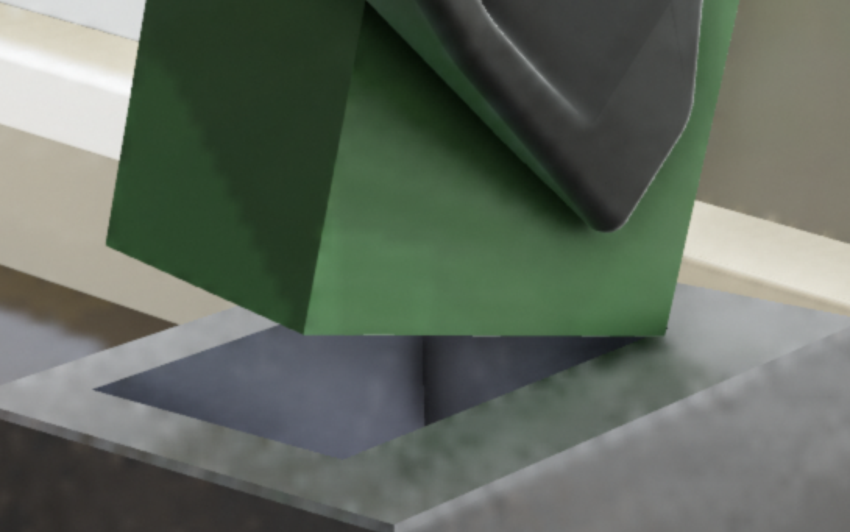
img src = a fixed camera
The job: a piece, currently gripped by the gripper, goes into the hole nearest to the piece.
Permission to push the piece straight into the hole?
Not yet. Tilt the piece's tail end 13 degrees left and 5 degrees closer to the camera, pivoting on its leading end. Turn it 8 degrees counterclockwise, as seen from its tail end. Then push it straight in.

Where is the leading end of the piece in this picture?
(388, 291)

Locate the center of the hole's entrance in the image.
(385, 358)

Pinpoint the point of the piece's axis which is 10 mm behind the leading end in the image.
(411, 170)

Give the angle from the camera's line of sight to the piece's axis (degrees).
79

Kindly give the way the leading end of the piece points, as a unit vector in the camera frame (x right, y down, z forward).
[-0.18, 0.95, 0.26]

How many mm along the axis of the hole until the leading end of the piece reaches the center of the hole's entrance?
6 mm

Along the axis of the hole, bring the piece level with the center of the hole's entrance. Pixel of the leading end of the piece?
(390, 358)

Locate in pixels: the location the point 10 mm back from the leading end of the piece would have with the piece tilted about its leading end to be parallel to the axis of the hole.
(384, 170)
